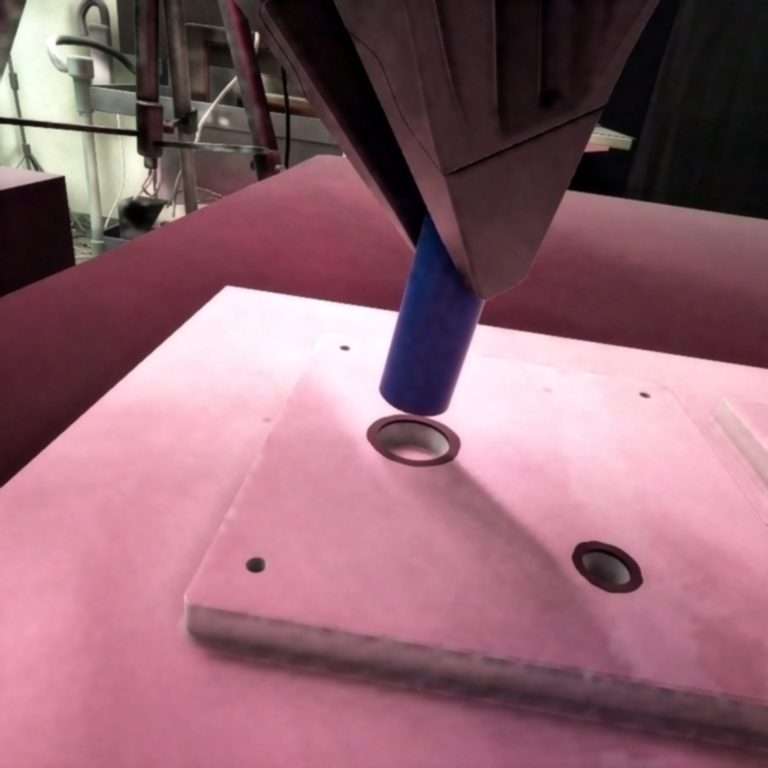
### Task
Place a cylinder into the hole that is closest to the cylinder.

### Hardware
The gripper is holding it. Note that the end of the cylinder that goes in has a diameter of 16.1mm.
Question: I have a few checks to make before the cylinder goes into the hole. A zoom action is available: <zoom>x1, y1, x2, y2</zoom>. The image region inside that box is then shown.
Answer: <zoom>170, 170, 500, 500</zoom>
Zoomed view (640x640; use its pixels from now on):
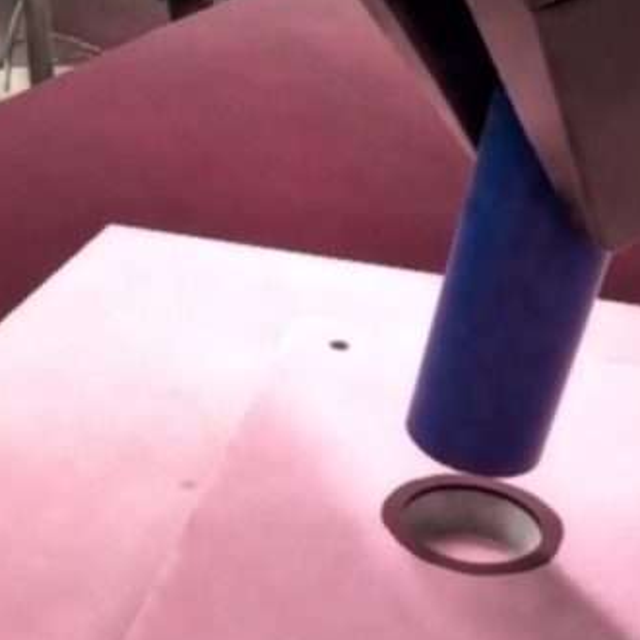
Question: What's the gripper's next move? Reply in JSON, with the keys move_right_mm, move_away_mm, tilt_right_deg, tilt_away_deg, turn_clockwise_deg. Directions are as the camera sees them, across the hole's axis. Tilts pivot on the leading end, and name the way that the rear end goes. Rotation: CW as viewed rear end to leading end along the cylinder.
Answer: {"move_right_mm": 1.6, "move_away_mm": 2.2, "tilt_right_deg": -7, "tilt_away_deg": 1, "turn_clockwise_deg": 0}
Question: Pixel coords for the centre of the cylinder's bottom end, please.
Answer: (472, 440)
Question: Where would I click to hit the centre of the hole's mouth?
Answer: (472, 521)
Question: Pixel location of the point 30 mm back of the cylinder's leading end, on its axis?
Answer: (548, 194)
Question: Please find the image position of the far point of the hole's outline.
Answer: (478, 485)
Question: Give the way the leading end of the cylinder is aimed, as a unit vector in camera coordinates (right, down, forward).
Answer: [-0.23, 0.84, 0.49]
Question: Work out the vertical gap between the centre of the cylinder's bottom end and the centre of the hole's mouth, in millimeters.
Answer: 12.1 mm
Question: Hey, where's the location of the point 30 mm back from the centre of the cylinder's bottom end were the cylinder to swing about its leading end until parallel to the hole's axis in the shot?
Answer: (515, 185)
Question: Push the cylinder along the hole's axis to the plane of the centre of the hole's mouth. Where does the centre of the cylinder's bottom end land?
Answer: (457, 528)
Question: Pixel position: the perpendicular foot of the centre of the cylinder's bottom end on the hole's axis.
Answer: (487, 434)
